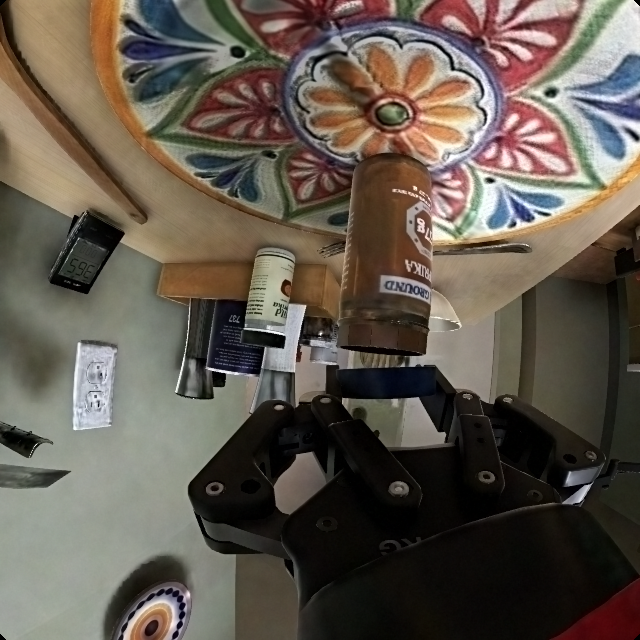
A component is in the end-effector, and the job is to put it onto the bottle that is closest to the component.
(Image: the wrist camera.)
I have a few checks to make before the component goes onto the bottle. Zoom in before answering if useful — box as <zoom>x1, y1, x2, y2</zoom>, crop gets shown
<zoom>280, 250, 490, 460</zoom>
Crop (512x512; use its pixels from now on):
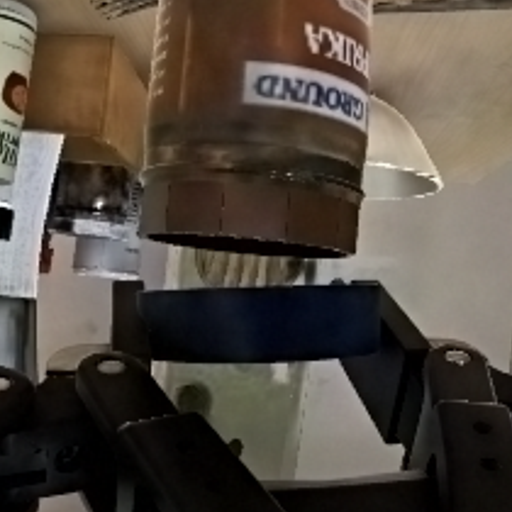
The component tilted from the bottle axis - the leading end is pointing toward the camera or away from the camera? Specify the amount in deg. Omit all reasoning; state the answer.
away, 1 degree
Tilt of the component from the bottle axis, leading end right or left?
left
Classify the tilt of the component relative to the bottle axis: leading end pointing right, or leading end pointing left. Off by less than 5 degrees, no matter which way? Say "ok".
left
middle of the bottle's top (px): [245, 248]
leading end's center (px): [258, 289]
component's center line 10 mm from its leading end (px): [259, 337]
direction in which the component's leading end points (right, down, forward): [0.00, -0.98, 0.18]
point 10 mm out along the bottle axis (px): [240, 297]
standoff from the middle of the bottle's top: 8.0 mm
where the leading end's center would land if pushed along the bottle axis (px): [262, 250]
